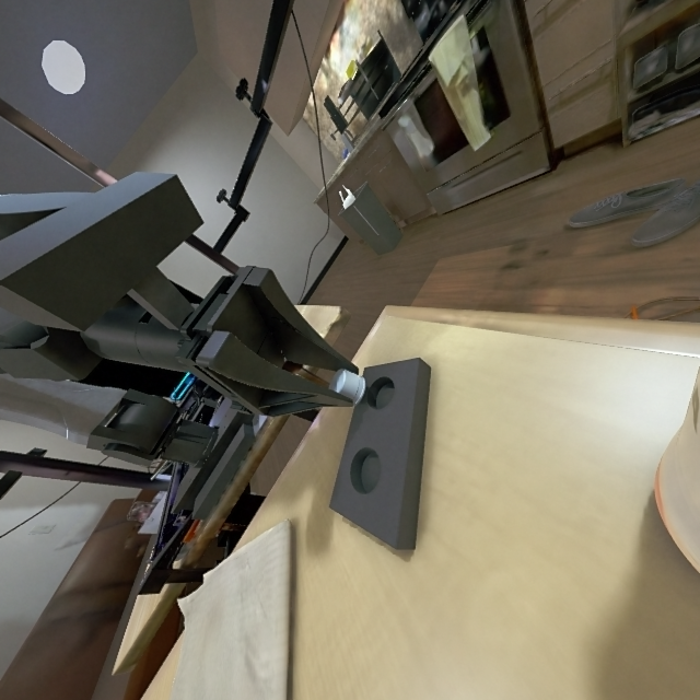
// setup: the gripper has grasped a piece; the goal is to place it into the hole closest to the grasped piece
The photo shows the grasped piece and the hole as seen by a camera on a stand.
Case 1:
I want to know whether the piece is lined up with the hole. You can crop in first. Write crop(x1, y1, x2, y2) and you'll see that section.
crop(330, 340, 440, 450)
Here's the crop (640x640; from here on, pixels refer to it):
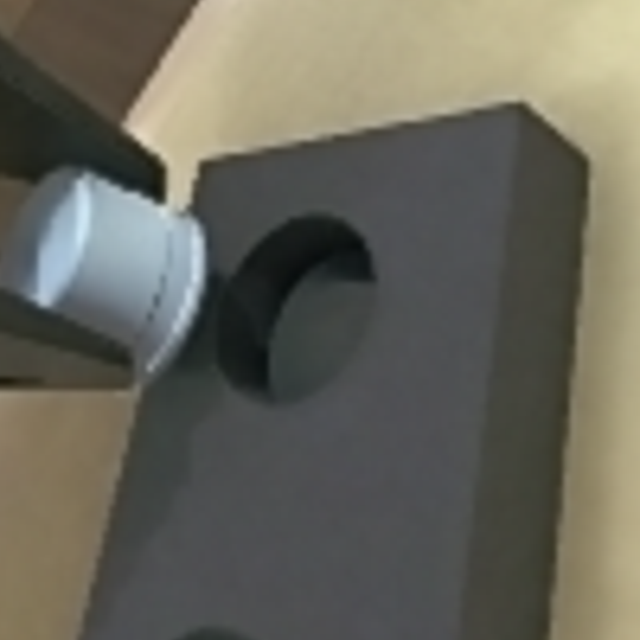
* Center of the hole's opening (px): (292, 306)
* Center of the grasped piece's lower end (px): (150, 300)
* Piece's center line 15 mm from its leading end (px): (76, 268)
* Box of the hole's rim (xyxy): [215, 213, 376, 407]
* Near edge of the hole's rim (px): (361, 343)
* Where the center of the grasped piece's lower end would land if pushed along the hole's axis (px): (193, 324)
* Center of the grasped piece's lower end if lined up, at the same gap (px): (248, 280)
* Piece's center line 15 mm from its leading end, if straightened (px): (86, 264)
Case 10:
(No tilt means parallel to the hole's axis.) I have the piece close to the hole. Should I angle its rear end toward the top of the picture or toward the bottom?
Top
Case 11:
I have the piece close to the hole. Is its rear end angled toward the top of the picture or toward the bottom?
Bottom
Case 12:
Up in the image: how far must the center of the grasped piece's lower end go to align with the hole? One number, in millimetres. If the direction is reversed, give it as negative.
10.8
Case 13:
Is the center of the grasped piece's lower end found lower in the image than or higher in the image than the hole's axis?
Lower
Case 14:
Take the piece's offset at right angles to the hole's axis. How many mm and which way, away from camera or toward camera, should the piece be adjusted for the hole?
19.3 mm toward the camera.
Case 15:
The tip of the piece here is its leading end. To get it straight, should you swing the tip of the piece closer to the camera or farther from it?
farther
